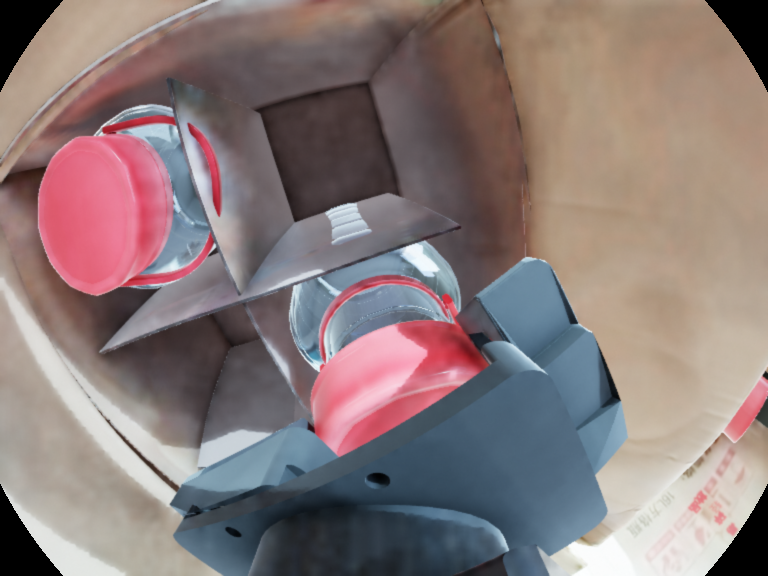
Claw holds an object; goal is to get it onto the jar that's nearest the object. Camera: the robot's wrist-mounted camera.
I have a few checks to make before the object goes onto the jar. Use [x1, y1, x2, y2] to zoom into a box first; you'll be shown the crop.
[200, 210, 520, 530]
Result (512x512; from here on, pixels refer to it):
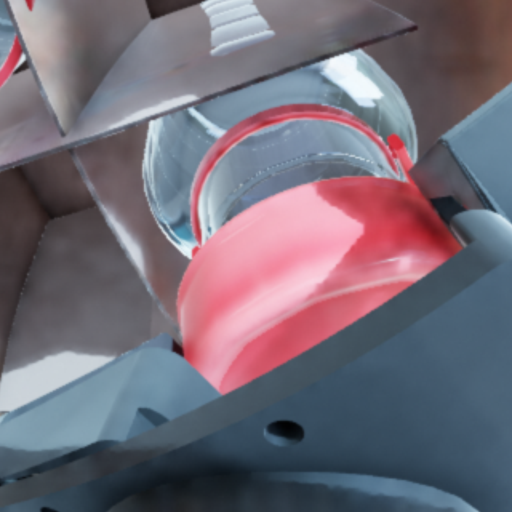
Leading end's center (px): [327, 298]
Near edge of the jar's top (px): [282, 163]
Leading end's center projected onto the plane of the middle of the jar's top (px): [305, 237]
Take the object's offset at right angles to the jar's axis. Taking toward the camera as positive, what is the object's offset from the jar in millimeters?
10.4 mm
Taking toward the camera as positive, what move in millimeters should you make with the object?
-10.4 mm
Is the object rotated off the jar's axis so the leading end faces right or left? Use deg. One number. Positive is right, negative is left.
-0.1
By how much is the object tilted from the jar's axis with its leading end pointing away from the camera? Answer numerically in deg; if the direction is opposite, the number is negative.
-3.8
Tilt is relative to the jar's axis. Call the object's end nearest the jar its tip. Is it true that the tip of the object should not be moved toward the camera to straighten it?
Yes
